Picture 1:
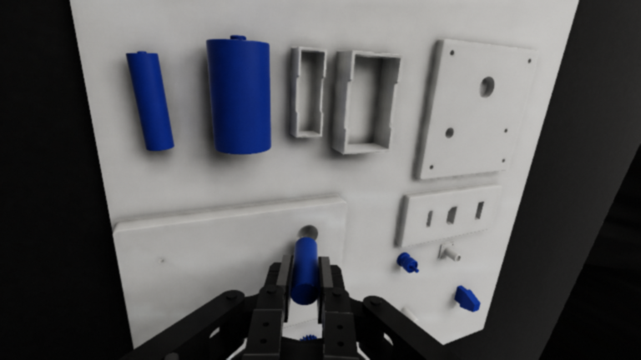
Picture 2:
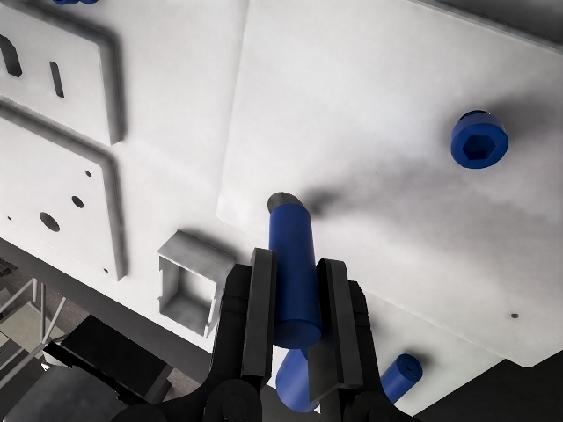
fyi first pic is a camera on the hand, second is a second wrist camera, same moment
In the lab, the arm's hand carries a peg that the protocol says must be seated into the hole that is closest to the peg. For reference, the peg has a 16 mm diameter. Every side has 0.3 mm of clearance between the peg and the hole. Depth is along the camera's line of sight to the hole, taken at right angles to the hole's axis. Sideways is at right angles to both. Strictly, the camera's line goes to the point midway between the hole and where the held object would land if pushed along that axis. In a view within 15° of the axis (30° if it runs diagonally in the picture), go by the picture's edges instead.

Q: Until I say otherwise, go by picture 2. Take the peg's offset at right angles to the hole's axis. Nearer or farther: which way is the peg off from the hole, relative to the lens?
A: Nearer
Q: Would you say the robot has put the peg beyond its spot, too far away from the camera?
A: No
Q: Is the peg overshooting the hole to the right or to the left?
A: right
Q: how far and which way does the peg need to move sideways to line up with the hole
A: 3.3 mm left
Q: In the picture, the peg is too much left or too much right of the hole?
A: Too much right
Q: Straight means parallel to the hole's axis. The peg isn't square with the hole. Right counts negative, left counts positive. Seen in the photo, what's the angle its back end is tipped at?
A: -21.7°
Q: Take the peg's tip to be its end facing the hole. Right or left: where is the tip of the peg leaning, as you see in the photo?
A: left
